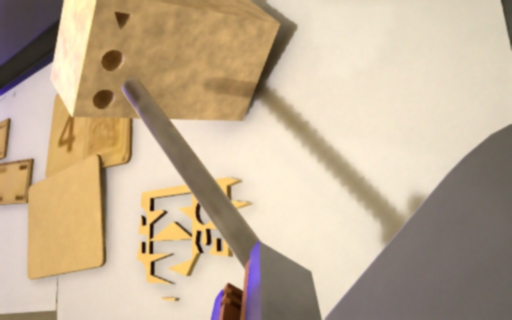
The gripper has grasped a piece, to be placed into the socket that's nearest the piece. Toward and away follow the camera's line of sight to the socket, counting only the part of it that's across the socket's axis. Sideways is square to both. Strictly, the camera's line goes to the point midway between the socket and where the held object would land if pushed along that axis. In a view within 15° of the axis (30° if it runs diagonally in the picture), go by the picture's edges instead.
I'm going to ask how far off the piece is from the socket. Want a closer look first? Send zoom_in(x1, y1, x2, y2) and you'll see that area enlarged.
zoom_in(90, 30, 190, 130)
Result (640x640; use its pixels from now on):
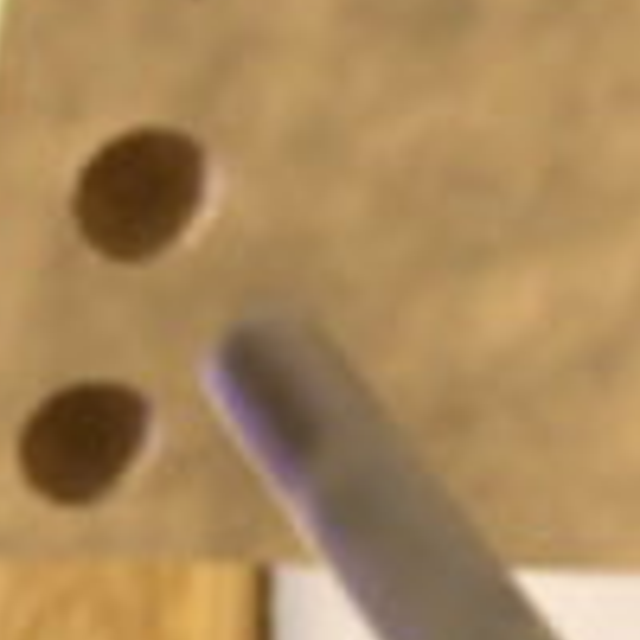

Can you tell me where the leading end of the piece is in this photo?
[267, 362]

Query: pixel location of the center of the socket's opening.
[147, 197]

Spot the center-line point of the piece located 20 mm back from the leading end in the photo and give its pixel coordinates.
[399, 546]

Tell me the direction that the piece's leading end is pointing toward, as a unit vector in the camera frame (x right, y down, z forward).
[-0.51, -0.60, 0.62]

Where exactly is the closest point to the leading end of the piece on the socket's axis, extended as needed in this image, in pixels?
[218, 292]

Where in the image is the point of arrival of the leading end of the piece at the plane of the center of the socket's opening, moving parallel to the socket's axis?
[195, 267]

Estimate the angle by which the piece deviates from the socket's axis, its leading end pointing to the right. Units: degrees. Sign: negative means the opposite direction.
0.7

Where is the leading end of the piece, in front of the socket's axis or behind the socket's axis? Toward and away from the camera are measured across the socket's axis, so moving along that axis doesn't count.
Behind

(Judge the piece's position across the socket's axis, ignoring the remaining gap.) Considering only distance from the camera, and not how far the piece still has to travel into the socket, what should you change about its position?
Move it closer to the camera

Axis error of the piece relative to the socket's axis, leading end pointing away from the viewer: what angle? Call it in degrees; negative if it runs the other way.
-0.8
